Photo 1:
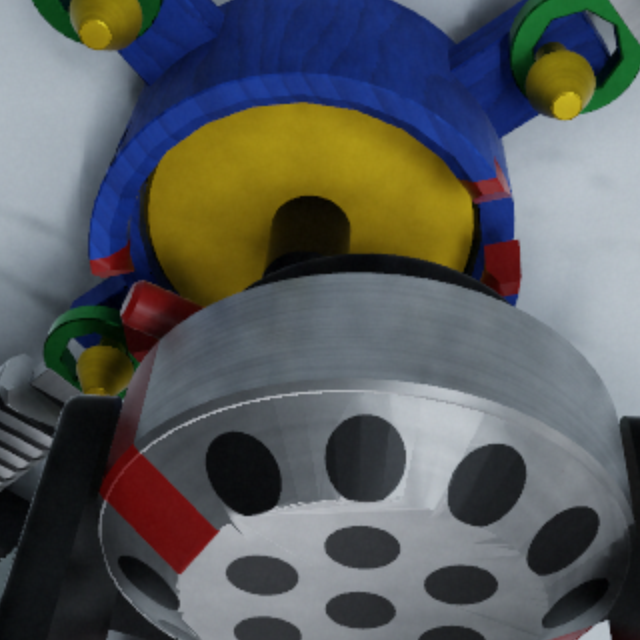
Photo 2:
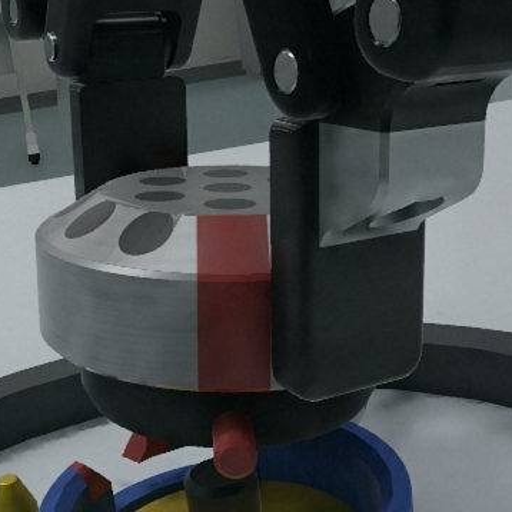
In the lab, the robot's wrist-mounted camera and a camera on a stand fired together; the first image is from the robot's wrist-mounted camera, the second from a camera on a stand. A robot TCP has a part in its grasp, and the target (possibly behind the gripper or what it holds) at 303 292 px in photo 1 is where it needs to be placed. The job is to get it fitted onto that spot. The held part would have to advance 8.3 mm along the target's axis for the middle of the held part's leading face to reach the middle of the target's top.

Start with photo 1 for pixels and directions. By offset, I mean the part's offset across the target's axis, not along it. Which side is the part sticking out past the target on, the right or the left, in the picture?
right
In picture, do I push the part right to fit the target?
No
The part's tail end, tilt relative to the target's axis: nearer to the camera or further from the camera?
Further
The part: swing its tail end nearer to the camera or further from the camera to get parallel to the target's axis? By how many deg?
7° nearer
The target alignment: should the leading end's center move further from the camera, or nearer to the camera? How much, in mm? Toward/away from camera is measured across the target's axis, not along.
9 mm nearer
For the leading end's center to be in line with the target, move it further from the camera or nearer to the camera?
Nearer
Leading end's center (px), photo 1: (372, 382)
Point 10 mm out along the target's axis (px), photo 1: (299, 336)
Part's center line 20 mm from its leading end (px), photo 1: (366, 502)
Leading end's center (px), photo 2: (228, 388)
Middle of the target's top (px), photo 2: (219, 471)
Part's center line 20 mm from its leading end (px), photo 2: (227, 276)
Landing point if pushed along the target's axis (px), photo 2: (234, 431)
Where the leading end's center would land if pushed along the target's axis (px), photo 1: (372, 345)
